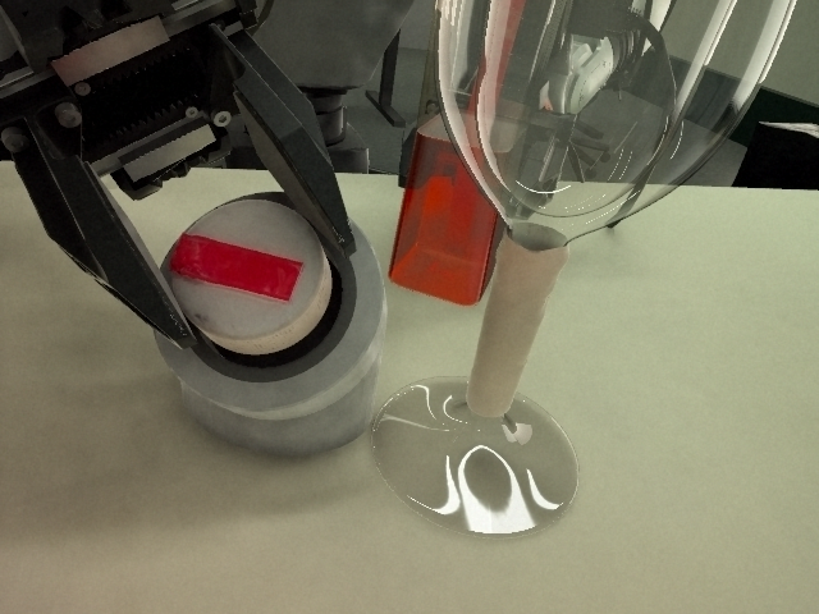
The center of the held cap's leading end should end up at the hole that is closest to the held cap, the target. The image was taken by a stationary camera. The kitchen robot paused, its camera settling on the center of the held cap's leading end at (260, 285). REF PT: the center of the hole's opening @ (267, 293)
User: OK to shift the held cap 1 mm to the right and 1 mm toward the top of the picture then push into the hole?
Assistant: No. That move goes the wrong way. Move the held cap 1 mm to the right and 1 mm toward the bottom of the picture. Then push it straight in.
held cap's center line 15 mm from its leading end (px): (246, 265)
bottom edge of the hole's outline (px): (261, 368)
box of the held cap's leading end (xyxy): [189, 221, 331, 354]
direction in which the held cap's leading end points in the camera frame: [-0.01, 0.31, 0.95]
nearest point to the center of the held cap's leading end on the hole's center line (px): (264, 290)
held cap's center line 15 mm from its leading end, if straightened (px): (245, 265)
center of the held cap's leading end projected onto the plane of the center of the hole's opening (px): (263, 288)
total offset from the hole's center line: 2 mm
